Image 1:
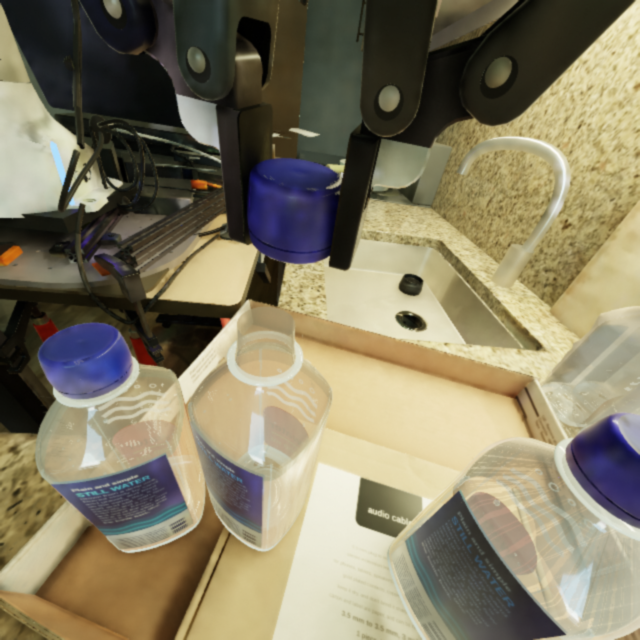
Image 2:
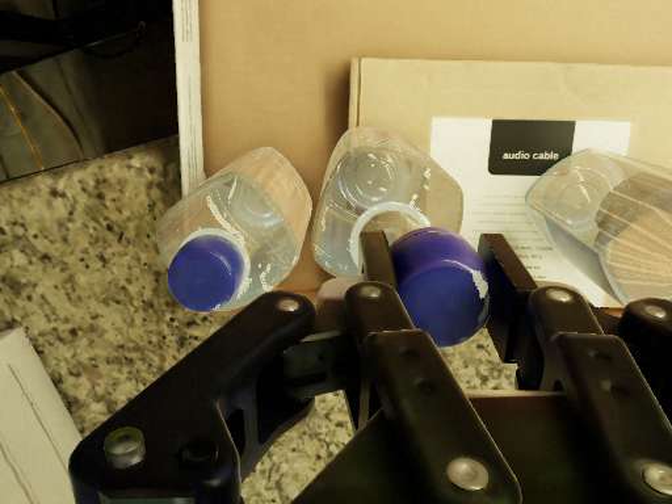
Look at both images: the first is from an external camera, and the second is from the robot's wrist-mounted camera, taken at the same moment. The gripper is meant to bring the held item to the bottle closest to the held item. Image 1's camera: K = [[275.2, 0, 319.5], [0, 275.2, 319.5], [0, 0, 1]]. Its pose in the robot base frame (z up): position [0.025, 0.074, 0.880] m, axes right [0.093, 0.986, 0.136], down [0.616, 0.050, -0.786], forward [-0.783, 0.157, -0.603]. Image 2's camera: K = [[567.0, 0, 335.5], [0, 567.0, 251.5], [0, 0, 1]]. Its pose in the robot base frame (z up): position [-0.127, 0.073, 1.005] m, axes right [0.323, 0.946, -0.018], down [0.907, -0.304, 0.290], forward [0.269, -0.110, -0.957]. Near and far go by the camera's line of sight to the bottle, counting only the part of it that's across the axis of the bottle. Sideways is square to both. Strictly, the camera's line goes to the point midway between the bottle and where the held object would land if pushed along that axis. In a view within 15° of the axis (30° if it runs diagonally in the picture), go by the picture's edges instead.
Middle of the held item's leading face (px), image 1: [293, 239]
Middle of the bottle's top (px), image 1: [266, 323]
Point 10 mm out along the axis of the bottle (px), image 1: [267, 302]
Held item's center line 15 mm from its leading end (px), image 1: [297, 196]
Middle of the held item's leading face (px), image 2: [427, 270]
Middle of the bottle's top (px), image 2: [395, 257]
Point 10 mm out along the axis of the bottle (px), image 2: [398, 266]
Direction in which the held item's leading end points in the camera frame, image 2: [-0.03, -0.42, 0.91]
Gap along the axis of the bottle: 34.0 mm
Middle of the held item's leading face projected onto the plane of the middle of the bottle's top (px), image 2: [414, 240]
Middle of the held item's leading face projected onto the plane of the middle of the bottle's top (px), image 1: [287, 317]
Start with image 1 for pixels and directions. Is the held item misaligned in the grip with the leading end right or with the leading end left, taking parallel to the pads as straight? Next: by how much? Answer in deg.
2° left
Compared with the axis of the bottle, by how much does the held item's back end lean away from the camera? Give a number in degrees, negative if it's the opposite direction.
-9
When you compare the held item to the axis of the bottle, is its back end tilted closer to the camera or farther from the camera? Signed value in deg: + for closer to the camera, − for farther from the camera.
9
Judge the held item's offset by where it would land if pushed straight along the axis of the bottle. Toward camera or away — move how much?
4.2 mm toward the camera.
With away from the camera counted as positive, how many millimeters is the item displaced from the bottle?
4.2 mm
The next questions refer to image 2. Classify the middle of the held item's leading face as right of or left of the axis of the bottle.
Right
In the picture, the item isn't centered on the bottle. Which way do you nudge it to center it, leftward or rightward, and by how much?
Leftward, 8.5 mm
